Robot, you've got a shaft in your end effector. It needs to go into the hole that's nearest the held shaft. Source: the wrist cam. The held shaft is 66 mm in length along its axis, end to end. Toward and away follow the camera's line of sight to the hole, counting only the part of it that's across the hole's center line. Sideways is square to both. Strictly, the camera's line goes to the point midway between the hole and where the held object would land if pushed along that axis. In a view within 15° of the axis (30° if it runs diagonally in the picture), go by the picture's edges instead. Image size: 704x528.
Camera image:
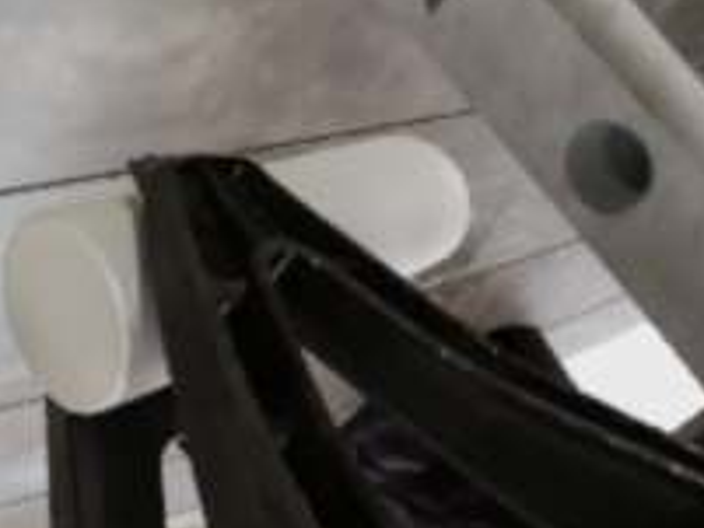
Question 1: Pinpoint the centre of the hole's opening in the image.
[607, 167]
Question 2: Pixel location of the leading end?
[411, 199]
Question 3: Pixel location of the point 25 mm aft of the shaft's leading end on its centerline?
[318, 230]
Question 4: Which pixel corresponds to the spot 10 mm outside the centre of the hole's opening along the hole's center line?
[589, 174]
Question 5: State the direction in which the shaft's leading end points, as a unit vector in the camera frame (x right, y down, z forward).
[0.55, -0.05, 0.83]
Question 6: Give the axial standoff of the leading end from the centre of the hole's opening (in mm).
73.4
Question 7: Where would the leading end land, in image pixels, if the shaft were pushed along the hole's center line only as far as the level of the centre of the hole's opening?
[595, 136]
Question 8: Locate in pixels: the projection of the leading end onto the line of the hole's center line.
[427, 243]
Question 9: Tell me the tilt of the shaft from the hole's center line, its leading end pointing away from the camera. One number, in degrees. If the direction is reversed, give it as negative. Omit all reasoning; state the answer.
6
